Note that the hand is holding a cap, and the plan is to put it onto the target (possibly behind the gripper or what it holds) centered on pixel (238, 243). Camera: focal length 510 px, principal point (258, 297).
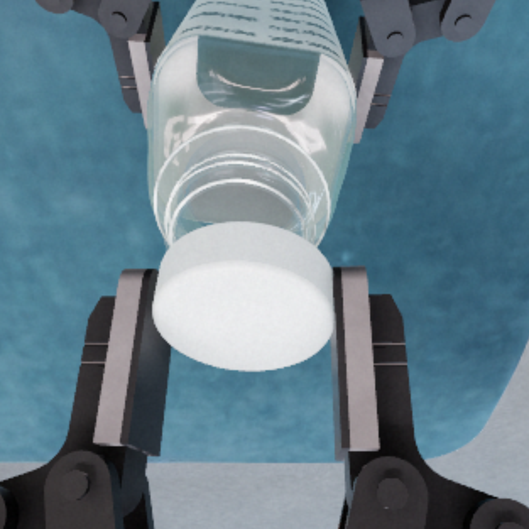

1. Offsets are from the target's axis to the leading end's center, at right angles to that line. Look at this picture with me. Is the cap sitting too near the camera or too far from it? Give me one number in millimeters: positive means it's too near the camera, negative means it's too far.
-5.8 mm
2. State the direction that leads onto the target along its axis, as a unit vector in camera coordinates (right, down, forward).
[0.02, -0.64, 0.77]
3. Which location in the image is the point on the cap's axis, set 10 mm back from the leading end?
(243, 320)
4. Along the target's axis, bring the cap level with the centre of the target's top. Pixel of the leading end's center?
(247, 264)
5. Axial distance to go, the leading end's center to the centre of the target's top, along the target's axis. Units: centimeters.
0.78 cm
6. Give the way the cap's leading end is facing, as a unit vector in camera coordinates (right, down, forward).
[0.05, -0.79, 0.62]
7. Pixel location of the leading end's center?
(246, 284)
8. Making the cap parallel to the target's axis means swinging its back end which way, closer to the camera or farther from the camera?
Closer
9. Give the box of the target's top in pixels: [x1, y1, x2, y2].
[169, 179, 308, 296]
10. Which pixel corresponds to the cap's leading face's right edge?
(332, 292)
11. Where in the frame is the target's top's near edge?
(243, 178)
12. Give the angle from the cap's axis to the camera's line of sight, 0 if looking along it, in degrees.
51
